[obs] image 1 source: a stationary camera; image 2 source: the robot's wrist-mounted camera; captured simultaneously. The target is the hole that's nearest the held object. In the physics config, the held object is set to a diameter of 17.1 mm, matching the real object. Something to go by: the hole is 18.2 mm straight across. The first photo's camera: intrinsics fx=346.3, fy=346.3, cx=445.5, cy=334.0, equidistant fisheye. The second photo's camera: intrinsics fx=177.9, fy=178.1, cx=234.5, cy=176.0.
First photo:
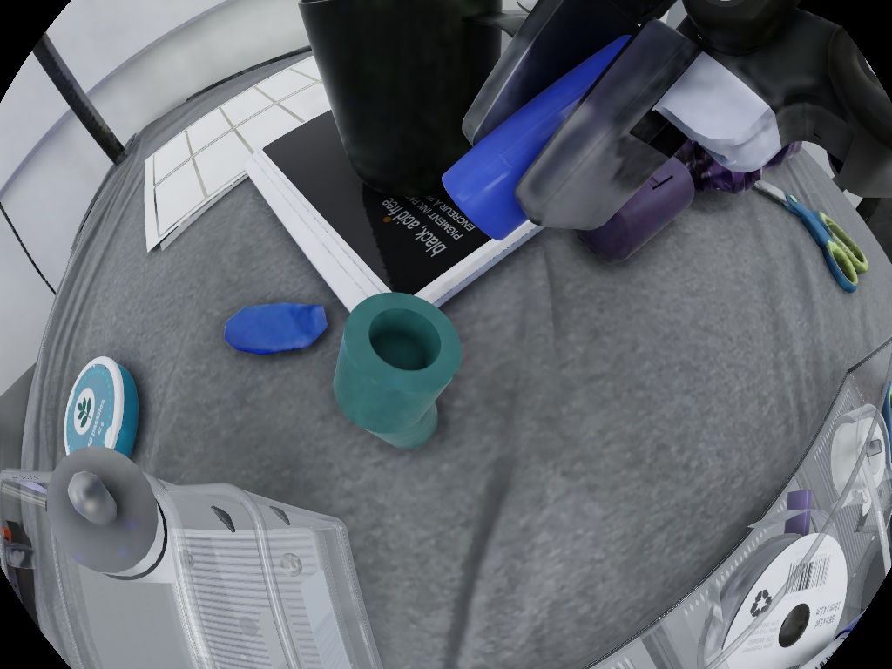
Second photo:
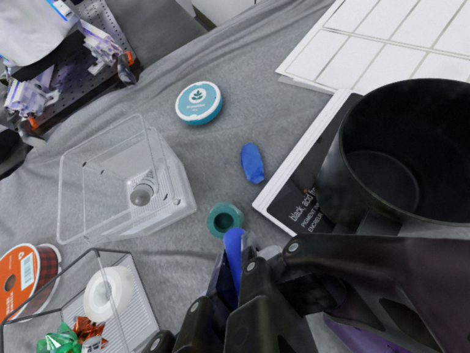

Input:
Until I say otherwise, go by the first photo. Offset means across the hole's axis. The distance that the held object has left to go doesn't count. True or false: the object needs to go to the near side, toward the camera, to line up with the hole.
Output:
True
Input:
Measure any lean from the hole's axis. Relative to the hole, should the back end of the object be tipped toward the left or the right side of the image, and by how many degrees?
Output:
Toward the left side, 20.5 degrees
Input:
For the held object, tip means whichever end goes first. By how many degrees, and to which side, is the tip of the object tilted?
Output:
20.5° to the left
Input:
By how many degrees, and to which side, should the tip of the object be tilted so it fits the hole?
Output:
20.5° to the right
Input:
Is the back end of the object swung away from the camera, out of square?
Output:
Yes
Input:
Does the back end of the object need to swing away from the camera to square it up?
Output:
No
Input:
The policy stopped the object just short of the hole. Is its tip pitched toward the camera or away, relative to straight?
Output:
Its tip is pitched toward the camera.
